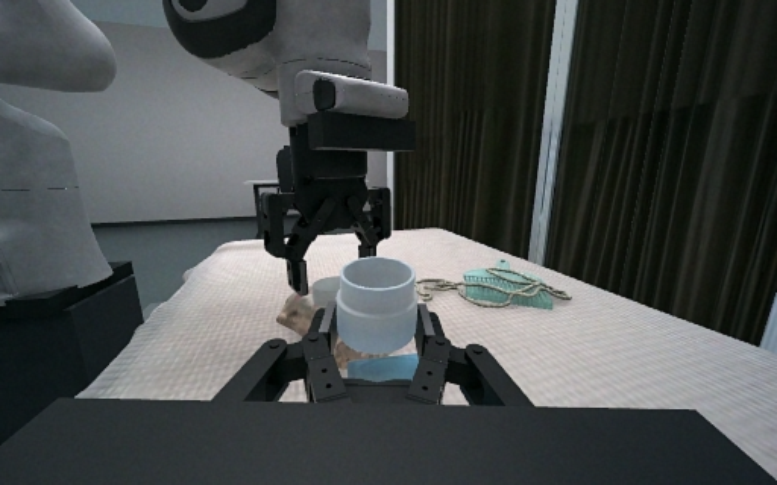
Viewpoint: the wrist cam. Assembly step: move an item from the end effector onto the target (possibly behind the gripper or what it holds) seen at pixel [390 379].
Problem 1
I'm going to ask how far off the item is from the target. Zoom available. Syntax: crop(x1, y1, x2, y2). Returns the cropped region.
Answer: crop(280, 245, 520, 485)
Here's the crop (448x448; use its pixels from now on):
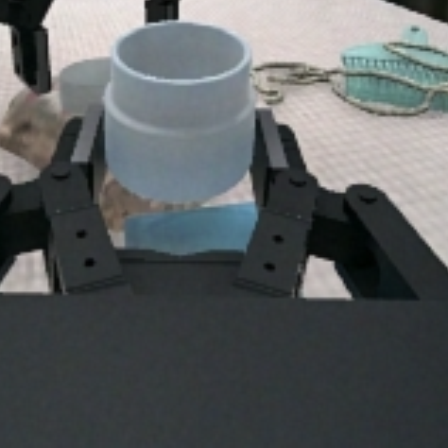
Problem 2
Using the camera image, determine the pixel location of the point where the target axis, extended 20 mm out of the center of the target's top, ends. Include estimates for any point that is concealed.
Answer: (204, 196)
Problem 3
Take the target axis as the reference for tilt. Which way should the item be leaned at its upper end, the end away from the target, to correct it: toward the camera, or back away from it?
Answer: Back away from it
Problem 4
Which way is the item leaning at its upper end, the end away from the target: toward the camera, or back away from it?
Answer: Toward the camera
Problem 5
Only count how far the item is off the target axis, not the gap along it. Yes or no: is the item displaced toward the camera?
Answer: No
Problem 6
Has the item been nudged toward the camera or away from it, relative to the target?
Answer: Away from it
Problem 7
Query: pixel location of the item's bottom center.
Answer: (179, 155)
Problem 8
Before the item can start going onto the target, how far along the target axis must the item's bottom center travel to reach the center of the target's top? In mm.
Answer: 28.4 mm
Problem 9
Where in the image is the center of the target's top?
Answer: (204, 249)
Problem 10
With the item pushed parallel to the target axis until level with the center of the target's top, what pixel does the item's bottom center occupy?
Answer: (180, 227)
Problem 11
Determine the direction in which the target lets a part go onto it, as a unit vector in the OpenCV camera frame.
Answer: [0.01, 0.97, 0.23]
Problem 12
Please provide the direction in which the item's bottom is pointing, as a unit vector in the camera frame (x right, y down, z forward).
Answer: [-0.03, 0.93, 0.36]
